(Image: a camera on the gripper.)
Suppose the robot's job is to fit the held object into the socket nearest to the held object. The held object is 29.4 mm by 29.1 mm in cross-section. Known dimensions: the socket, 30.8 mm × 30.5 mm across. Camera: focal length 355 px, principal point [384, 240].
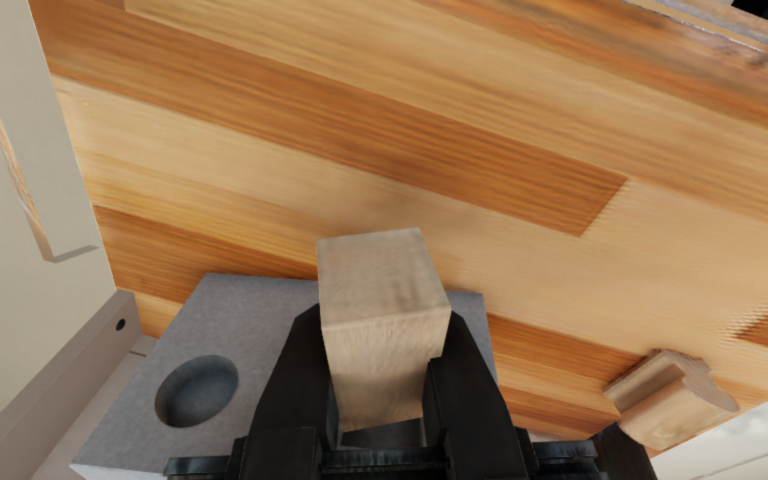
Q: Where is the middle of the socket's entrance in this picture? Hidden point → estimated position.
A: [382, 406]

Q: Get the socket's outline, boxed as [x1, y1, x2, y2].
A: [335, 366, 423, 454]

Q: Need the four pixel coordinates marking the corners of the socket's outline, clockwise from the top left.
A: [350, 366], [423, 373], [422, 454], [335, 445]

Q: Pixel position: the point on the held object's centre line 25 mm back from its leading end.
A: [377, 346]

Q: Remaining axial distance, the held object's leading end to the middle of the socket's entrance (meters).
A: 0.0125 m

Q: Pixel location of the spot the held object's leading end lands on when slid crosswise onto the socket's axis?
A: [383, 388]

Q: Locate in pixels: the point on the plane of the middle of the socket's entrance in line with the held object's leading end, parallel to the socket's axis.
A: [378, 400]

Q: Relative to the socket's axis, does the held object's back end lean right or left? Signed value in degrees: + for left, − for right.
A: 0

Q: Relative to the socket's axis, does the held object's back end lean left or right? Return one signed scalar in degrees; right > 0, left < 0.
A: 0

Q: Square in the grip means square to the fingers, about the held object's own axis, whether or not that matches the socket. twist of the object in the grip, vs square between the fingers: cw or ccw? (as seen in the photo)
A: ccw

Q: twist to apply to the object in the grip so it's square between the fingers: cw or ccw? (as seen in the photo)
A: cw

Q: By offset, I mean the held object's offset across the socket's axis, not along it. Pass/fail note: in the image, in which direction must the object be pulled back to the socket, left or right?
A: Right

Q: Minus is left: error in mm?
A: -1.8 mm

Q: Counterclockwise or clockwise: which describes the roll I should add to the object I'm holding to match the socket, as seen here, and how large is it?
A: Clockwise, 16°.

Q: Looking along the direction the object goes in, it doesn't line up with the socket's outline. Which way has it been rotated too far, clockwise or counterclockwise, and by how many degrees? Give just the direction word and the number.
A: counterclockwise 16

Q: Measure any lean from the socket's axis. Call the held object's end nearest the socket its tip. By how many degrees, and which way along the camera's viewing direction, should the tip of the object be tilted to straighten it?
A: 5° toward the camera

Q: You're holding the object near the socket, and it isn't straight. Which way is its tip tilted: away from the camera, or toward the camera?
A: away

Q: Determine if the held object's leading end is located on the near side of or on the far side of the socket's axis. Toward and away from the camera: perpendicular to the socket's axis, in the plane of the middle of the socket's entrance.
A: far side

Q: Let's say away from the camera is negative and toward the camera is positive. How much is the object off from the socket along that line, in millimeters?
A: -2.1 mm

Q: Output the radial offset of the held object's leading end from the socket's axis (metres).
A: 0.0027

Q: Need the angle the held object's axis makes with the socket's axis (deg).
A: 5
